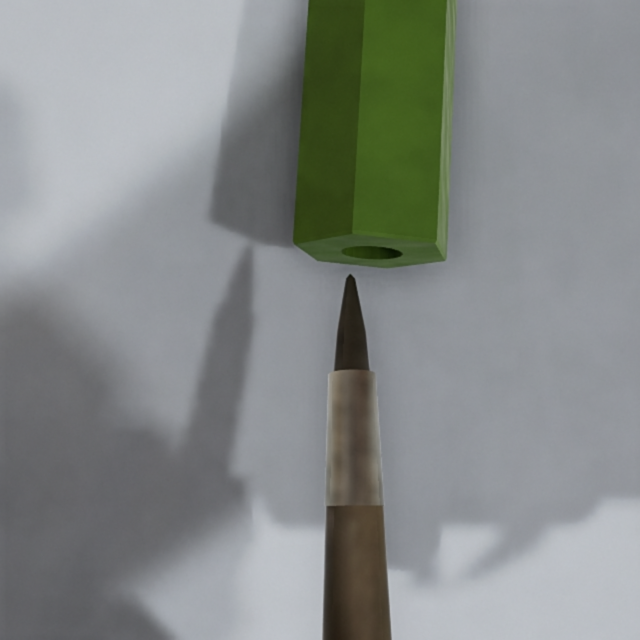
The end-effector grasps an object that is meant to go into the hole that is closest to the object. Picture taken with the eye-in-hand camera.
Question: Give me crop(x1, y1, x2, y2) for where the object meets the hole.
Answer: crop(210, 190, 480, 460)
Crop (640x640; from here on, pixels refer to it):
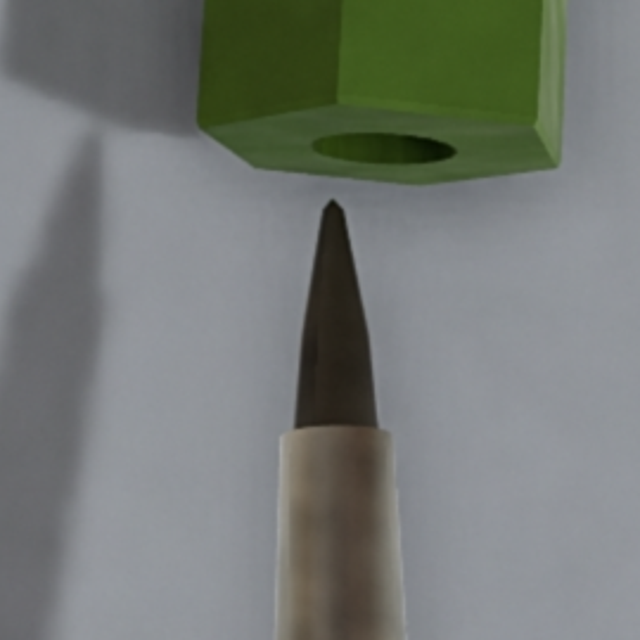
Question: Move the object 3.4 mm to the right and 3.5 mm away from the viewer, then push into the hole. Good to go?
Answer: Not yet. Swing the object's back end 4° to the left and 9° away from the viewer, pivoting on its leading end. Then make that move, and push it straight in.
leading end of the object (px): (332, 197)
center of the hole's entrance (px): (383, 149)
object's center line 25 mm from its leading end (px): (339, 560)
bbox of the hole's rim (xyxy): [310, 132, 456, 164]
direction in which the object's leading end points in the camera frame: [-0.01, -0.96, 0.27]
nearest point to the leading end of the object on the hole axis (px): (380, 208)
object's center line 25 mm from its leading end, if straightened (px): (312, 562)
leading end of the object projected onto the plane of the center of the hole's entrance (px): (335, 136)
